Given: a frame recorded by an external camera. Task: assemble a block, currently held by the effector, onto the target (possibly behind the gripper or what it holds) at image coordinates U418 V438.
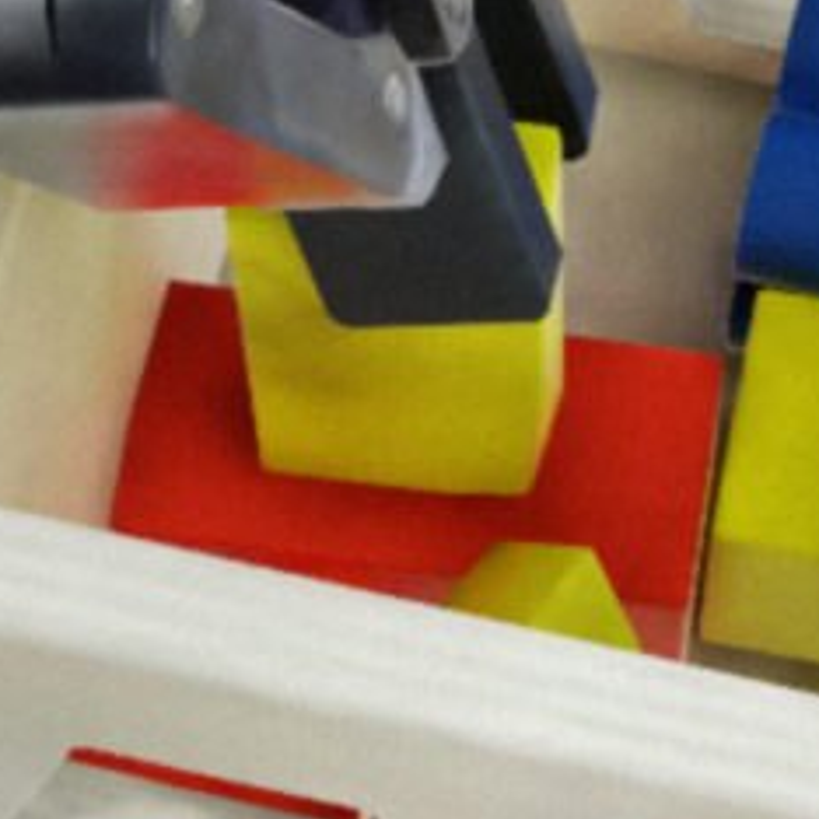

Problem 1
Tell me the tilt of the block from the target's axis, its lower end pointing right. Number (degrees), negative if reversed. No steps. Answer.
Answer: +1
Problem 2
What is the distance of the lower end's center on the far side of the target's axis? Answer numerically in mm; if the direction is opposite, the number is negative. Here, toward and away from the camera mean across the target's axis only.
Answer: -0.1
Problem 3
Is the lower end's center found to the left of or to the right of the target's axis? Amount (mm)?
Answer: 0.6 mm left
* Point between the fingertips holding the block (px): (476, 216)
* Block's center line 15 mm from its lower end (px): (409, 368)
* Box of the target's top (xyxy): [105, 272, 727, 608]
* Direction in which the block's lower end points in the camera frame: [-0.01, 0.38, 0.92]
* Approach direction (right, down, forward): [-0.02, 0.40, 0.92]
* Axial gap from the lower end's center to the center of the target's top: 2.6 mm
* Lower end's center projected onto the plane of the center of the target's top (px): (412, 439)
